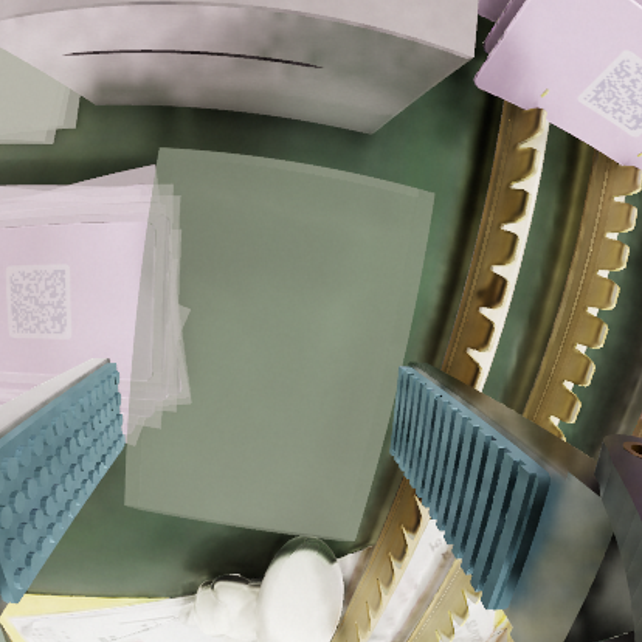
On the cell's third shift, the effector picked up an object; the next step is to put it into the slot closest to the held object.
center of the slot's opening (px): (187, 52)
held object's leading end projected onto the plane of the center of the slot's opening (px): (315, 61)
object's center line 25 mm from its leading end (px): (281, 269)

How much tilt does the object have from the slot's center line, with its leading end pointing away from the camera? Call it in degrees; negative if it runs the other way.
5
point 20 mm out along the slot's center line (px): (173, 127)
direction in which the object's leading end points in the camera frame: [0.15, -0.93, -0.33]
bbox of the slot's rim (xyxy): [62, 49, 325, 68]
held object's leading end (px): (299, 162)

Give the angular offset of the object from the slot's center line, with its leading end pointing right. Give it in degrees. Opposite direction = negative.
1

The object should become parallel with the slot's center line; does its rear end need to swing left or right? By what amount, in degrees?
1° right

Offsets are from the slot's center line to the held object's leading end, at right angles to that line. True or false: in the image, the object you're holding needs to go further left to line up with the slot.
True

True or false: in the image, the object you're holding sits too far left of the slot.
False

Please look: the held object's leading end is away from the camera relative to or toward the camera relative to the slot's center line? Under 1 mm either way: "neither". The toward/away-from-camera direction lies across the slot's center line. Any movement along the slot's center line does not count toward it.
toward

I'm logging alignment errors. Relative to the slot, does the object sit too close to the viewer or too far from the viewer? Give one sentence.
It sits too close to the viewer.
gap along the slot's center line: 26 mm

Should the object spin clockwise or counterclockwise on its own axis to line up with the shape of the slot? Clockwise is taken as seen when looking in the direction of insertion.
clockwise
